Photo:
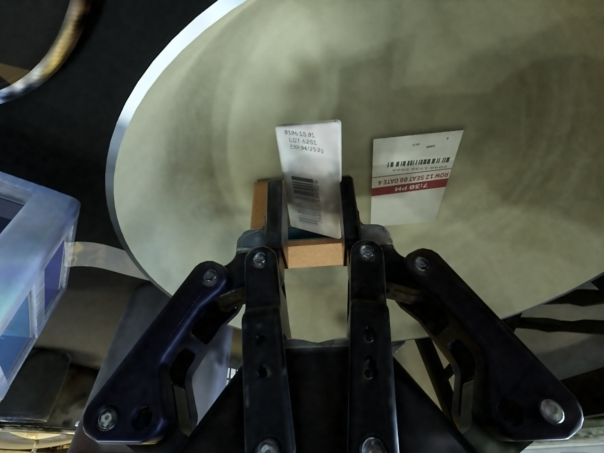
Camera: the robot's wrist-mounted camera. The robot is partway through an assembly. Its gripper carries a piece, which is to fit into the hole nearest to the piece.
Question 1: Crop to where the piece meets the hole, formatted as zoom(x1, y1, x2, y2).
zoom(250, 100, 420, 270)
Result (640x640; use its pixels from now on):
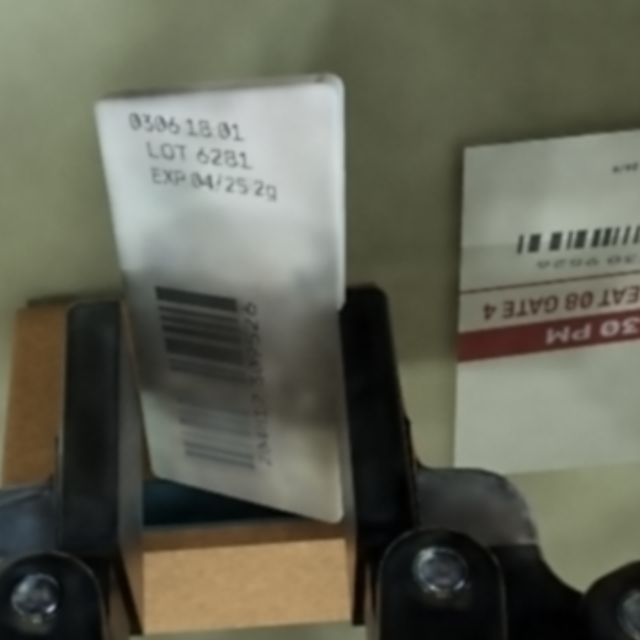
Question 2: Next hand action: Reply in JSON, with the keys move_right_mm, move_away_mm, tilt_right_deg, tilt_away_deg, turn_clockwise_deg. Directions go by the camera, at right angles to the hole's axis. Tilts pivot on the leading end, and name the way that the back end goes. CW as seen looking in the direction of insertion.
{"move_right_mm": 0.7, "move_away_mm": 0.1, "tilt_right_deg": 1, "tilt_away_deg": 0, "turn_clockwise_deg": -24}
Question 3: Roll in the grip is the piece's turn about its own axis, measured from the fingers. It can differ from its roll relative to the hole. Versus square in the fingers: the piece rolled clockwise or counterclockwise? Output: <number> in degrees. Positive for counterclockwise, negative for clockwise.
-21
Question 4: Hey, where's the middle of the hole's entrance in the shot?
[251, 498]
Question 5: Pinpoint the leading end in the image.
[246, 495]
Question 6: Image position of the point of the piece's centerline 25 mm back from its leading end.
[240, 381]
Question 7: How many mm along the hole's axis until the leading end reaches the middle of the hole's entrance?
0.8 mm
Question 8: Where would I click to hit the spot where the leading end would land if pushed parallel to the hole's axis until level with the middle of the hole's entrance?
[246, 498]
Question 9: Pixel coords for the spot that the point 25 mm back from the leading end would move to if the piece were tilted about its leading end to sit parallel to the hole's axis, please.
[243, 380]
